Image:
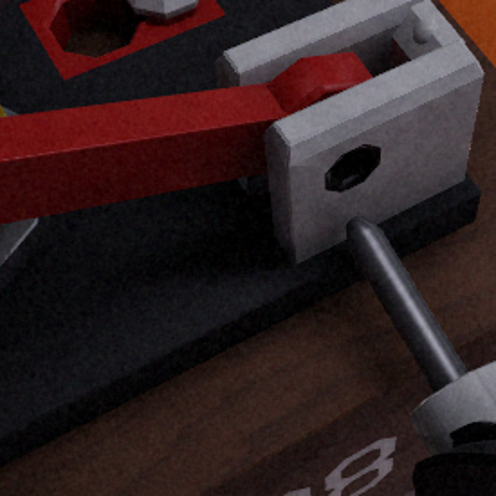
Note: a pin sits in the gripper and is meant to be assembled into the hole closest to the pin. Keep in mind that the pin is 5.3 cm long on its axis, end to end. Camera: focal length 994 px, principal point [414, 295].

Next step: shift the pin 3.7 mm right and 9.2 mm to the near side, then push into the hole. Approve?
Not yet. Swing the pin's tail end 4.1° right and 7.1° to the near side, pivoting on its leading end. Then make that move, and slide it straight in.
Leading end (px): [353, 220]
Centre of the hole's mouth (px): [352, 168]
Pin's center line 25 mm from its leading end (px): [450, 381]
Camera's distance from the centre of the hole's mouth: 12.4 cm
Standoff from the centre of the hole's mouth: 1.2 mm
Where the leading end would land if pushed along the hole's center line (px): [349, 213]
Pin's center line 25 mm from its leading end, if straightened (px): [459, 369]
